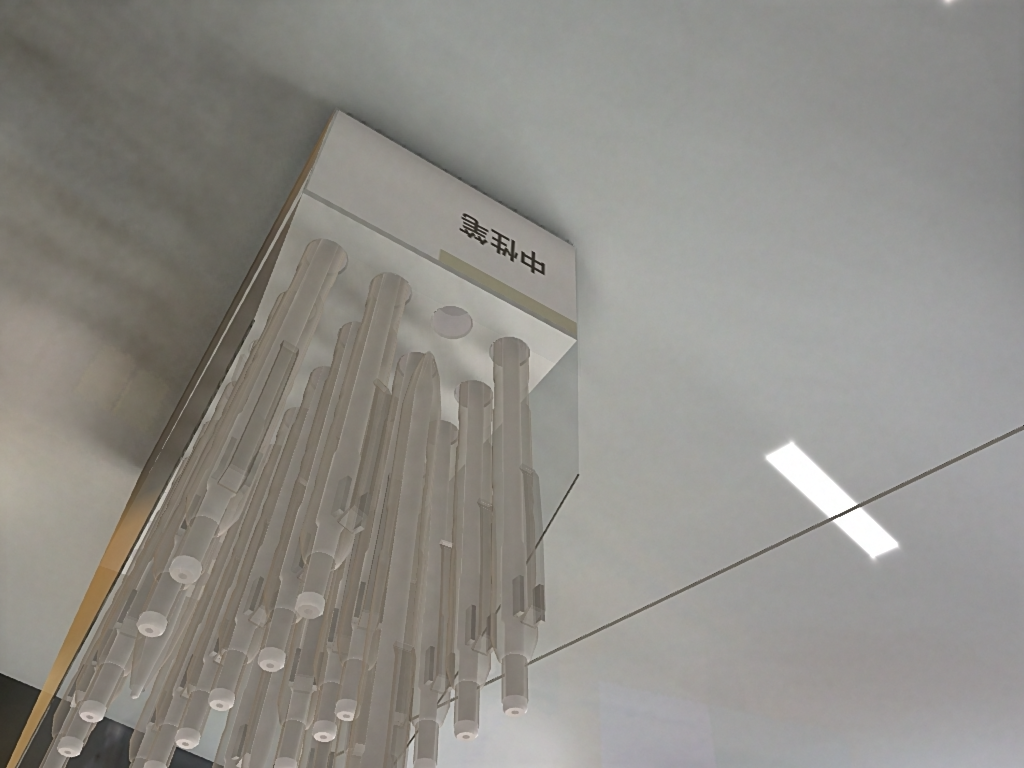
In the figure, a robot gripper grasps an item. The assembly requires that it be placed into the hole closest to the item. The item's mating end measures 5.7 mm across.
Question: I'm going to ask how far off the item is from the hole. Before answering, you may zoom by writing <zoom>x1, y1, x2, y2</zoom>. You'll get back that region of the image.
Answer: <zoom>340, 270, 510, 440</zoom>
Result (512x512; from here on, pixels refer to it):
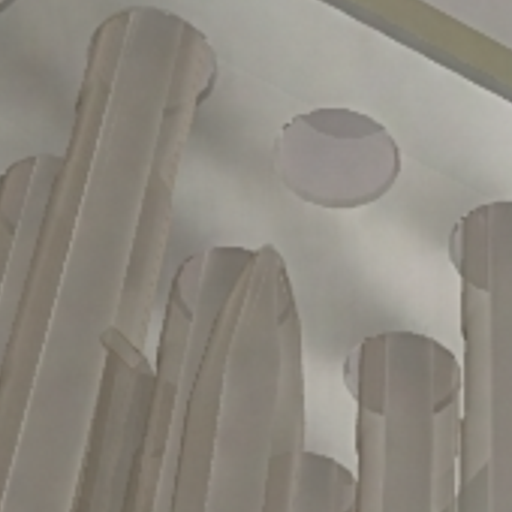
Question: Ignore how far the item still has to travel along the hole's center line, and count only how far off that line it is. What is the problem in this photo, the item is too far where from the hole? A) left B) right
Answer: A
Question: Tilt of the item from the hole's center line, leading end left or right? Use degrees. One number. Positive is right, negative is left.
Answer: -1
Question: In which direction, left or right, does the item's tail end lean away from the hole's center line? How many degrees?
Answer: right, 1°
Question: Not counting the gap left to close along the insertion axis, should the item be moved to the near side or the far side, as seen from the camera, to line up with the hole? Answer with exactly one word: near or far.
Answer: near
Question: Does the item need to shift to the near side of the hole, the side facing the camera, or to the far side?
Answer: near
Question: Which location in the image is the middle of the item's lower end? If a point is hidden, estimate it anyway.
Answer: (268, 245)
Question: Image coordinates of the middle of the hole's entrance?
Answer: (336, 158)
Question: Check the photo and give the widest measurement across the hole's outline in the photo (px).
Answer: 116 px
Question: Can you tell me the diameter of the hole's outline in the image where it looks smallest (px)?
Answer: 91 px
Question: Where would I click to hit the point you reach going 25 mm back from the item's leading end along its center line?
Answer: (240, 461)
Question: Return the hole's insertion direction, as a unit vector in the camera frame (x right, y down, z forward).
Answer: [0.04, -0.67, 0.74]
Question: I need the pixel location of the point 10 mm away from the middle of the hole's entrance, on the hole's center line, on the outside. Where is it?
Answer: (324, 236)
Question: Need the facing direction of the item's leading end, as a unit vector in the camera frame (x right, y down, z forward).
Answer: [0.01, -0.67, 0.75]
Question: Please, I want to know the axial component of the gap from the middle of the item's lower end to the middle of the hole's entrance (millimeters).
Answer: 8.3 mm
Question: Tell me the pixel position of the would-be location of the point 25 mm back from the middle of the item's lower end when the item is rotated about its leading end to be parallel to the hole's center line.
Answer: (231, 462)
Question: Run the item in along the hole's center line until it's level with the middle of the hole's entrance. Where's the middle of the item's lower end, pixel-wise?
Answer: (279, 181)
